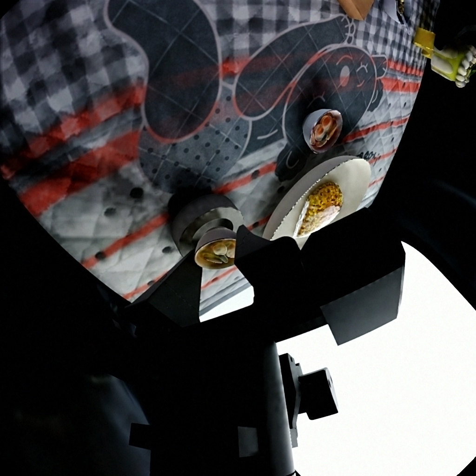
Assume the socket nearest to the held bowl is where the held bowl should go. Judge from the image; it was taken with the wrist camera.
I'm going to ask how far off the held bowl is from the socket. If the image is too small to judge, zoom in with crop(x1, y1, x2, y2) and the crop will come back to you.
crop(170, 180, 270, 280)
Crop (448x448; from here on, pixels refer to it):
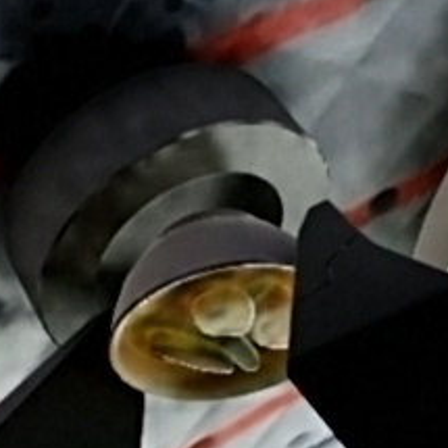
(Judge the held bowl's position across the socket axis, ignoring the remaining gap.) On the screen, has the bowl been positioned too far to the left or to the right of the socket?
It has been positioned too far to the right.
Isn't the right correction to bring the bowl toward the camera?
No
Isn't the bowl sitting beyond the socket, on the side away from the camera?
No
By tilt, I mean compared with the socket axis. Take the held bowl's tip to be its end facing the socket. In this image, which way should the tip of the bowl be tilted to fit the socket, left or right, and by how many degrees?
Left, 18 degrees
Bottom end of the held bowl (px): [210, 246]
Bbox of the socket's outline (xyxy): [94, 172, 283, 328]
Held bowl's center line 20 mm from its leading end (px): [230, 338]
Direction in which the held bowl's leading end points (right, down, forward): [-0.22, -0.79, 0.58]
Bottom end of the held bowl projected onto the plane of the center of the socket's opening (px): [199, 230]
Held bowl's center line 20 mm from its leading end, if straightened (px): [265, 325]
